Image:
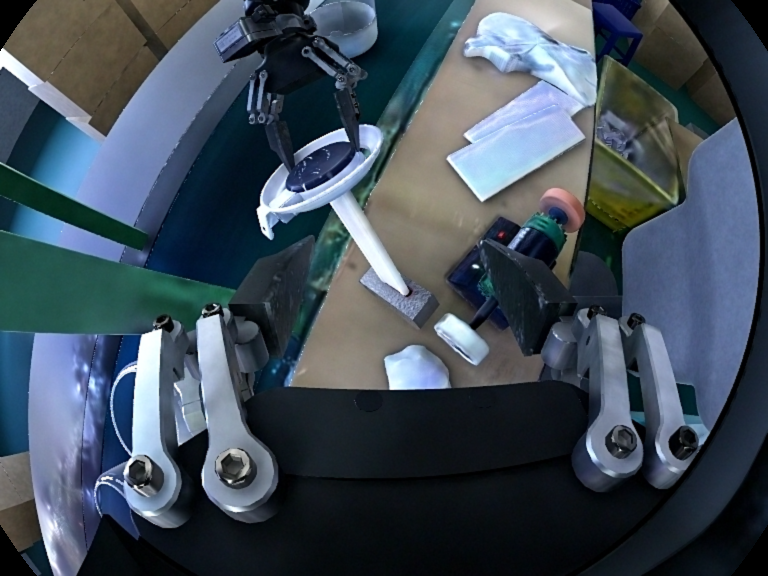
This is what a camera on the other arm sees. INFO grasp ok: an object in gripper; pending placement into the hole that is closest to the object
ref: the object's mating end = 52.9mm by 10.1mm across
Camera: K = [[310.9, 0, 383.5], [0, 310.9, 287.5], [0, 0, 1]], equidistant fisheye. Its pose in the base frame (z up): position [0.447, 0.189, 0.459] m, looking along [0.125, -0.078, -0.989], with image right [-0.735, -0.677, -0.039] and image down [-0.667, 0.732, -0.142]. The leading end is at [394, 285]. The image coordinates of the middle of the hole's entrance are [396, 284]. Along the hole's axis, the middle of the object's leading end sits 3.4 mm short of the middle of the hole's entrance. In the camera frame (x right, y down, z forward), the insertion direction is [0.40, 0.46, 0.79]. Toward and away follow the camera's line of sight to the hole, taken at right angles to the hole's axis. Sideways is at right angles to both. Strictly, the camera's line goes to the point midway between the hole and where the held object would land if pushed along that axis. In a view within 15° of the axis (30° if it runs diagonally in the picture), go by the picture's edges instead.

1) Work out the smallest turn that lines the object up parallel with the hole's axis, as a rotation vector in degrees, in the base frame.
[-5, -5, 3]

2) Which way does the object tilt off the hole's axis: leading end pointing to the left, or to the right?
left

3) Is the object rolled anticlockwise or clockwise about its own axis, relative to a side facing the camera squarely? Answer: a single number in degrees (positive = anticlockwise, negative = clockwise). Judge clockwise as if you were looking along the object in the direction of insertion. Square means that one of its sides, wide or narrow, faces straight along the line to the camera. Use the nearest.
19

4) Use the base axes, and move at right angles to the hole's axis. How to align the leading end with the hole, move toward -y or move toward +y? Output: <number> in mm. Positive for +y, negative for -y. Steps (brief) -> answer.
Move to the right ≈ 2.4 mm, along [-0.16, -0.98, 0.09]
Move further from the camera ≈ 1.7 mm, along [0.85, -0.18, -0.50]
y: 2.4 × -0.98 + 1.7 × -0.18 = -2.7 mm
So: -2.7

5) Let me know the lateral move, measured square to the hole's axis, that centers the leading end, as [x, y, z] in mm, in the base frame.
[1.1, -2.6, -0.6]

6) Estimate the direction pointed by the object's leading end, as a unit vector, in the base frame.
[-0.57, 0.10, -0.82]

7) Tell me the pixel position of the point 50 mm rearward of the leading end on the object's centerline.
[380, 261]

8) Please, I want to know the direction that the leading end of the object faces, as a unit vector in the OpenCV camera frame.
[0.38, 0.57, 0.73]

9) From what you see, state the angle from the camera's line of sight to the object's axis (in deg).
43°

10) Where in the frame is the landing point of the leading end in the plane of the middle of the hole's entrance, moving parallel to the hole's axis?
[395, 286]

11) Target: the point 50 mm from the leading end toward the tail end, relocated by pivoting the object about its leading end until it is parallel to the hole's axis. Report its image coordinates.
[379, 265]
